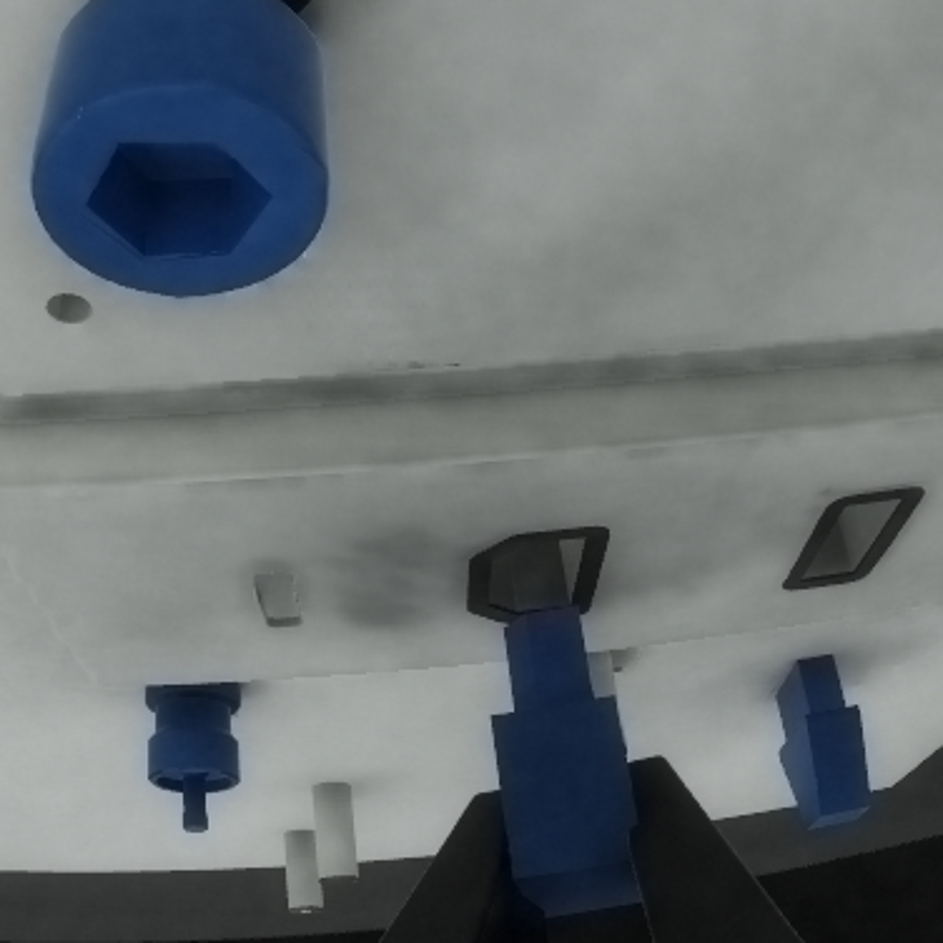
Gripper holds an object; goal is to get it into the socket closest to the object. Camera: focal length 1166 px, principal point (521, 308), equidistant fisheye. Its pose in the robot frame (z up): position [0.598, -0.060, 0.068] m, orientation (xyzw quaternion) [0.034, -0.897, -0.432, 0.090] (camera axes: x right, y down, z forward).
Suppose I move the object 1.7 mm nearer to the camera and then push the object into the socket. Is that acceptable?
No. Swing the object's back end 3° further from the camera, pivoting on its leading end. Turn it 8° clockwise, as seen from its back end. Then make that move, and slide it straight in.
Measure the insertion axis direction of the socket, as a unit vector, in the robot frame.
[0.00, 0.00, -1.00]
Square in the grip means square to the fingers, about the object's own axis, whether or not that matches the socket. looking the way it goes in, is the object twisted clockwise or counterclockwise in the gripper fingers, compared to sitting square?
clockwise
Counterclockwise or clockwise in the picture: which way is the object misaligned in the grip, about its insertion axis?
clockwise
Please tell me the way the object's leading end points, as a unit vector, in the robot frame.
[-0.01, 0.05, -1.00]
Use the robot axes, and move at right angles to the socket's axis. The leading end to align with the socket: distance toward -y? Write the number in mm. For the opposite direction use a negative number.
+1.6
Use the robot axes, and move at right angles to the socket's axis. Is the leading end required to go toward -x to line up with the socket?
no
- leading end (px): (547, 645)
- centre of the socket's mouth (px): (534, 580)
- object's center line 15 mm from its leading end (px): (567, 776)
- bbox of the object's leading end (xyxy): [505, 604, 588, 677]
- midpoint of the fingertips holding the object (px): (587, 791)
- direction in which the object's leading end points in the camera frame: [-0.13, -0.75, 0.65]
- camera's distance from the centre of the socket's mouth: 12.7 cm
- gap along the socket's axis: 7.1 mm
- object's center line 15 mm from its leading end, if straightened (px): (568, 778)
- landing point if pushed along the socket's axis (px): (538, 586)
